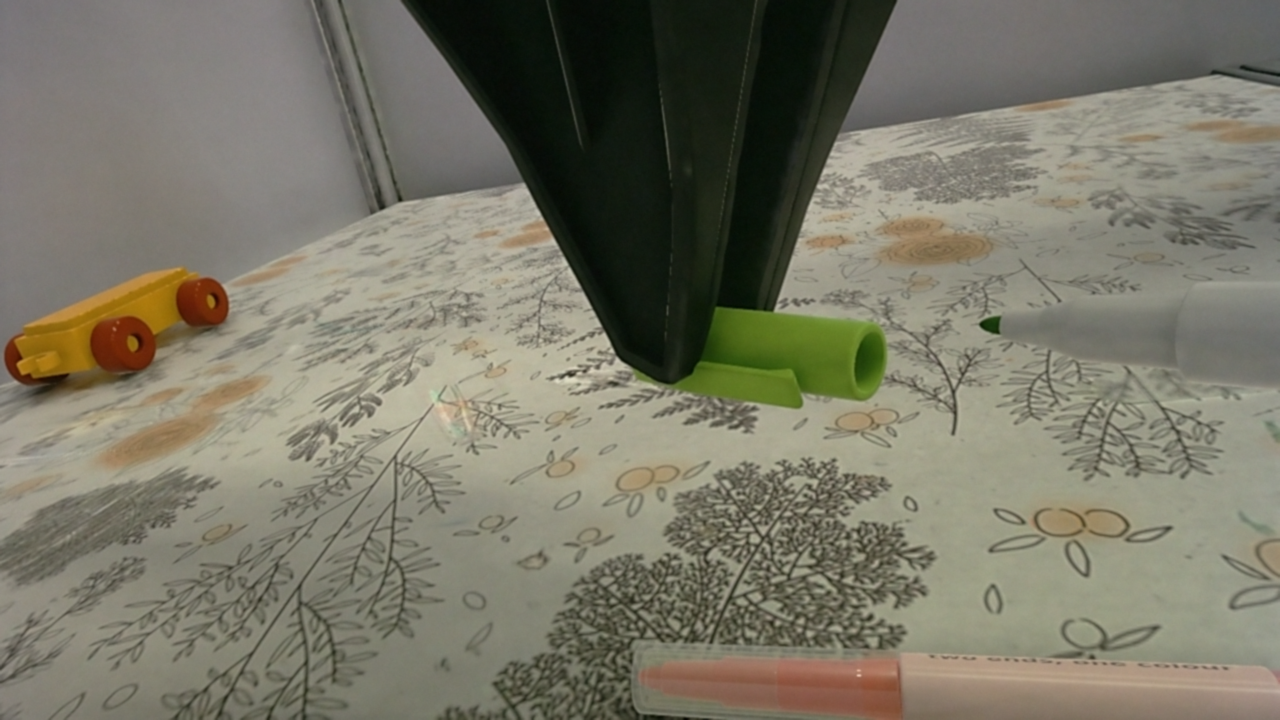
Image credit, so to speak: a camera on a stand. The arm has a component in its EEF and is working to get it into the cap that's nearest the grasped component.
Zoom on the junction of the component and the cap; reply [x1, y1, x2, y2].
[750, 100, 1250, 600]
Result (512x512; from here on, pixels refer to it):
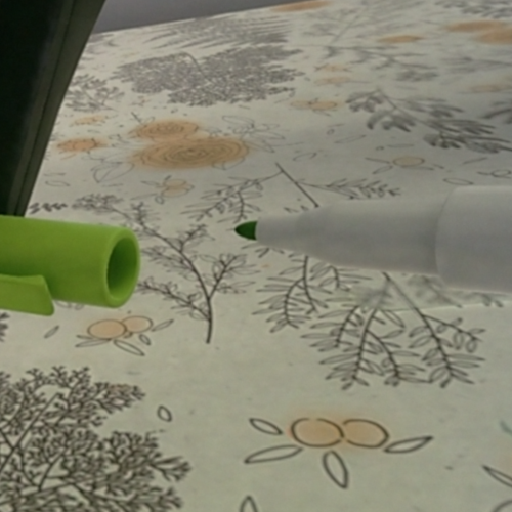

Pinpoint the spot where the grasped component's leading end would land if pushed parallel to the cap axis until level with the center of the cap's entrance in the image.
(125, 220)

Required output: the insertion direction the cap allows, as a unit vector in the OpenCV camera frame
[-0.74, -0.12, 0.66]

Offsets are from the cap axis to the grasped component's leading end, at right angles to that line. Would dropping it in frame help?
Yes

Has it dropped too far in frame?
No

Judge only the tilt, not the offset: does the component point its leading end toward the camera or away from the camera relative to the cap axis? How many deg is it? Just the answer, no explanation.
away, 12.1°

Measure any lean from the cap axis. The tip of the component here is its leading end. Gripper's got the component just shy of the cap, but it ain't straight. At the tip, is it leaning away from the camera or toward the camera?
Away

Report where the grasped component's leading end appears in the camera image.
(234, 229)

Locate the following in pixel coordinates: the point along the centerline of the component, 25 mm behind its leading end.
(473, 238)

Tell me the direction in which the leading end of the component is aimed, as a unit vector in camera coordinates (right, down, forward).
[-0.59, -0.07, 0.80]

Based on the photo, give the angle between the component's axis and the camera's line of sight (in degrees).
59.2°

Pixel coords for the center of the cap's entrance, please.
(121, 268)

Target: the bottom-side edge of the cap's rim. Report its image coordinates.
(118, 299)

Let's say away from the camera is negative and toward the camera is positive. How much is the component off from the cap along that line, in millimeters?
+0.7 mm
